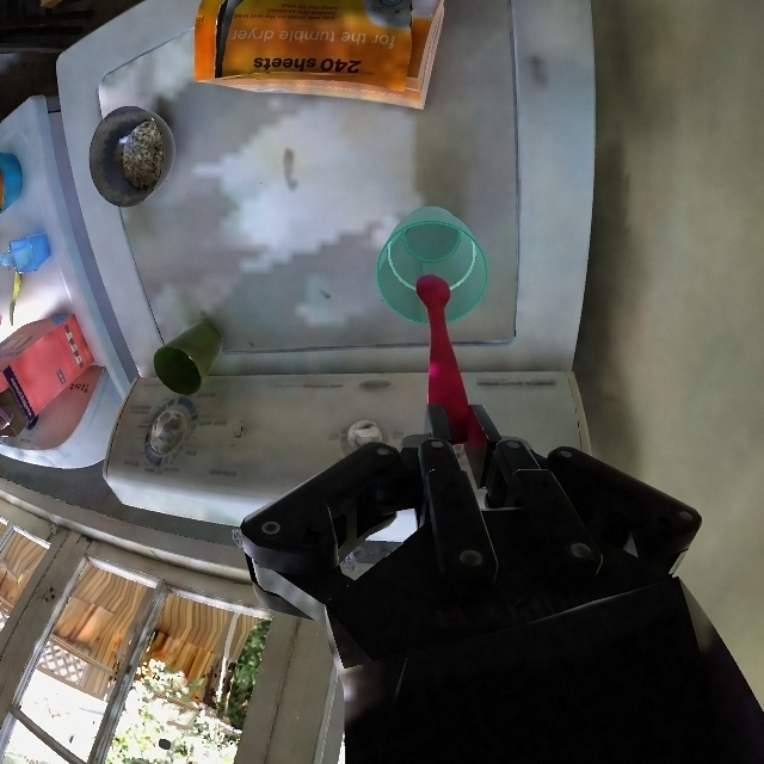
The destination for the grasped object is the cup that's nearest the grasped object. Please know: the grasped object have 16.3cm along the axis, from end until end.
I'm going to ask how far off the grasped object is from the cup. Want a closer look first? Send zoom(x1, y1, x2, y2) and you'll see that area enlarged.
zoom(350, 190, 520, 360)
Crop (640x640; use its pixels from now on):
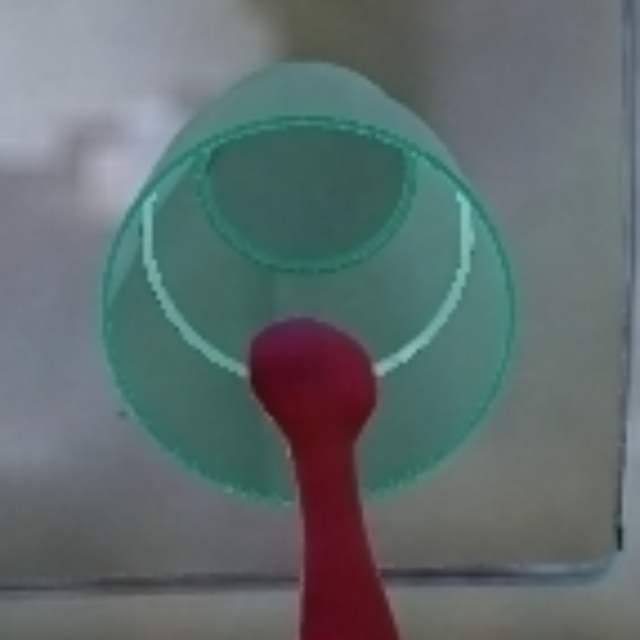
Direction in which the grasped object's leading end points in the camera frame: [0.05, -0.67, 0.74]

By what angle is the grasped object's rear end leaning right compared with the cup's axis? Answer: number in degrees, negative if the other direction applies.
4

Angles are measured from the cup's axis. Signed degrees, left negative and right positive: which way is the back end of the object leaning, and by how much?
+4°

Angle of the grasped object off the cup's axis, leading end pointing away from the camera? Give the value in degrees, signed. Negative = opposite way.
-7

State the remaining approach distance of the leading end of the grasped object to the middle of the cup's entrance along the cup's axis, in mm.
Hard to tell at this size: roughly 0 to 22 mm. A closer look would help.
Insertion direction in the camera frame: [0.12, -0.57, 0.81]
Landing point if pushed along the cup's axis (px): (307,320)
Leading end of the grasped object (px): (307,321)
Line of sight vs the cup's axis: 19 degrees
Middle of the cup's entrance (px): (308,320)
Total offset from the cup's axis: 0.1 mm
